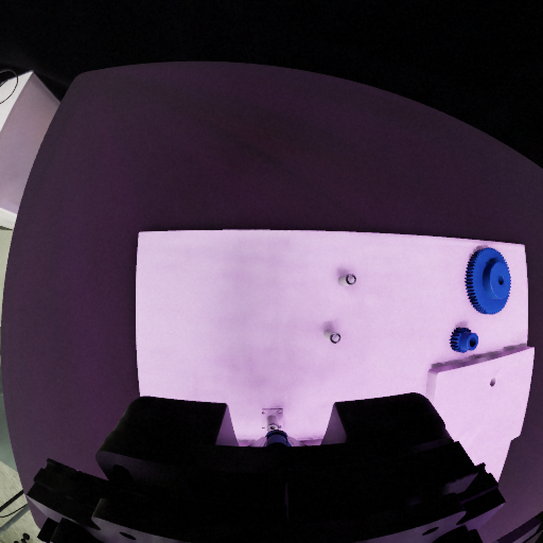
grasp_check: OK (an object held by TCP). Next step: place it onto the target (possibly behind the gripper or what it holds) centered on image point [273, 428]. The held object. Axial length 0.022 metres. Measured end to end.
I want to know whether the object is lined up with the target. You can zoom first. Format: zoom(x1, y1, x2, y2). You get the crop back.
zoom(230, 380, 340, 490)
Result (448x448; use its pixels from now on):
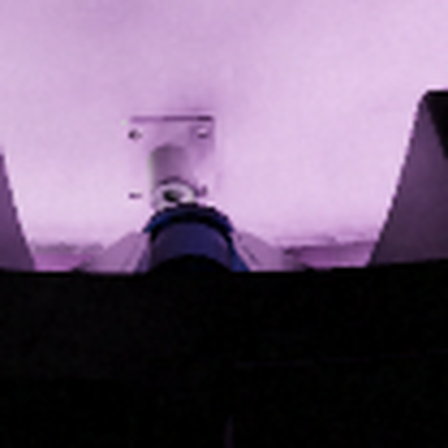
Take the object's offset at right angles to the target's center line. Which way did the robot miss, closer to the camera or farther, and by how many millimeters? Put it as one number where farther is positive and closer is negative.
-6.4 mm
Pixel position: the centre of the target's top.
[174, 200]
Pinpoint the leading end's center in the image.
[189, 240]
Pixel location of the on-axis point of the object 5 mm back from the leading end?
[189, 257]
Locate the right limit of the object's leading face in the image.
[237, 234]
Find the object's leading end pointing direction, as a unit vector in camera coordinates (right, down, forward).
[0.01, 0.06, 1.00]
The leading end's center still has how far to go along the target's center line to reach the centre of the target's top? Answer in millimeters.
26.4 mm
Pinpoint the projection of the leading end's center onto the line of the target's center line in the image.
[185, 276]
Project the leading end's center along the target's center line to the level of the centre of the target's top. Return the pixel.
[177, 166]
